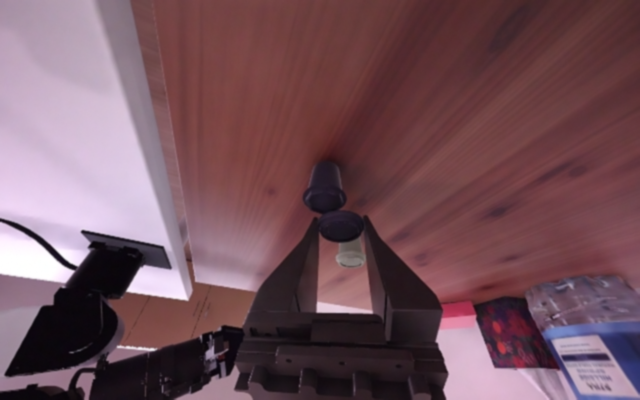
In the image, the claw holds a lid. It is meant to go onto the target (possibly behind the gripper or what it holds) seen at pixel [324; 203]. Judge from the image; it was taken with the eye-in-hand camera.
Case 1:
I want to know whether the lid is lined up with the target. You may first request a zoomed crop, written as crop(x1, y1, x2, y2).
crop(280, 160, 400, 280)
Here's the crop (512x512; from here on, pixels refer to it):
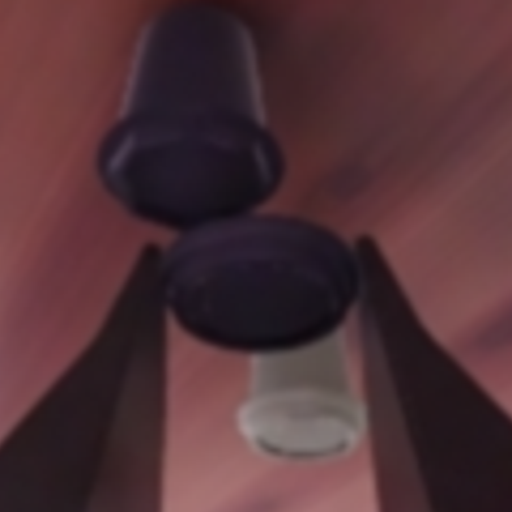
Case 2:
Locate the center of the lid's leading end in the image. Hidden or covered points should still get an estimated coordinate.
(258, 275)
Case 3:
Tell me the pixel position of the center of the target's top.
(188, 186)
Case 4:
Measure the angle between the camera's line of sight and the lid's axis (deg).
56.0
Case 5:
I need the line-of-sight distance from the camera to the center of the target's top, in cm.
16.5 cm
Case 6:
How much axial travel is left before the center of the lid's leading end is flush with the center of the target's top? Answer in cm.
1.58 cm
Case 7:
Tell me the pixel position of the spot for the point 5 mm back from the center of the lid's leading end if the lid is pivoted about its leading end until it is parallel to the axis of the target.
(258, 299)
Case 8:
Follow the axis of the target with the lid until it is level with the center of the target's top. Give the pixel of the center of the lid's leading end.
(257, 205)
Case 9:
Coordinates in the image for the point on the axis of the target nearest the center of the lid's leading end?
(184, 256)
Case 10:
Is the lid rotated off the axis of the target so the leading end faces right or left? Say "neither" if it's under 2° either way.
neither
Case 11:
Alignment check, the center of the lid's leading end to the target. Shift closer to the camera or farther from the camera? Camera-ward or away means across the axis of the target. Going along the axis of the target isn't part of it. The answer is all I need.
Closer
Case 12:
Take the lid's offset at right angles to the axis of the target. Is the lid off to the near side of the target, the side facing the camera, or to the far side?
far
